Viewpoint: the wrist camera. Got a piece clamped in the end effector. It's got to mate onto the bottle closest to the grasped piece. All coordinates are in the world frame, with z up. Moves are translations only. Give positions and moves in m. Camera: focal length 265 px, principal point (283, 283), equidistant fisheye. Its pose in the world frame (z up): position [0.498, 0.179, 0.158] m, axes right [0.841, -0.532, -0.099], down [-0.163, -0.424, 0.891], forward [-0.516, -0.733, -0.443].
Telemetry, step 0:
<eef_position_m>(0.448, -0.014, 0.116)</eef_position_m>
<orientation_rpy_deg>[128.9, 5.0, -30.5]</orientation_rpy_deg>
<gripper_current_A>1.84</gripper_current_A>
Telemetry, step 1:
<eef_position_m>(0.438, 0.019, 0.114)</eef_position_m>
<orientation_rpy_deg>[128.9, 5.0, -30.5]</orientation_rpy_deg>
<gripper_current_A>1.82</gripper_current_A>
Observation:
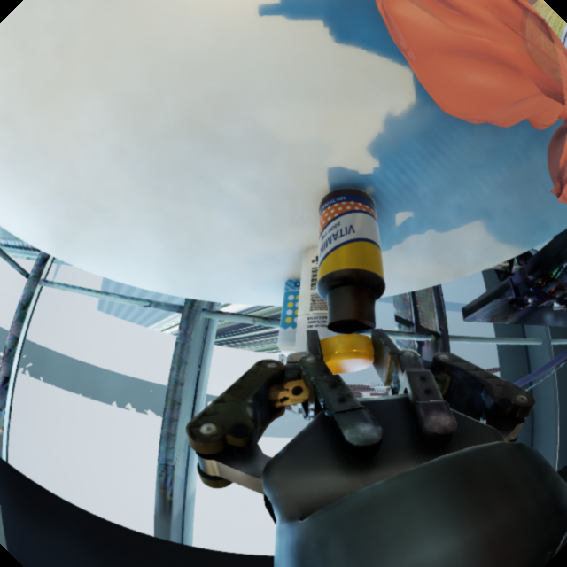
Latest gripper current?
1.82 A
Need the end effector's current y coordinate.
0.019
